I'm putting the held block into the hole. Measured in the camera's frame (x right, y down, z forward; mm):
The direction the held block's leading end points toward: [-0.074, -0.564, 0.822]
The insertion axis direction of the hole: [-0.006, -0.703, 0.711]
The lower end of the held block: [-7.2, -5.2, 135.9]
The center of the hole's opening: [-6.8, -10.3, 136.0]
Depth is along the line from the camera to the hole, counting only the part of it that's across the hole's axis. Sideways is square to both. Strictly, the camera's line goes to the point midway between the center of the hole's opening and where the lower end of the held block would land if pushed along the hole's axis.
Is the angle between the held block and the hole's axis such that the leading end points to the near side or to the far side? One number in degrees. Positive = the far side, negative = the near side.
10
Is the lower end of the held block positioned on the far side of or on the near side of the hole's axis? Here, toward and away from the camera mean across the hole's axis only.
far side
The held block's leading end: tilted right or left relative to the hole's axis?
left
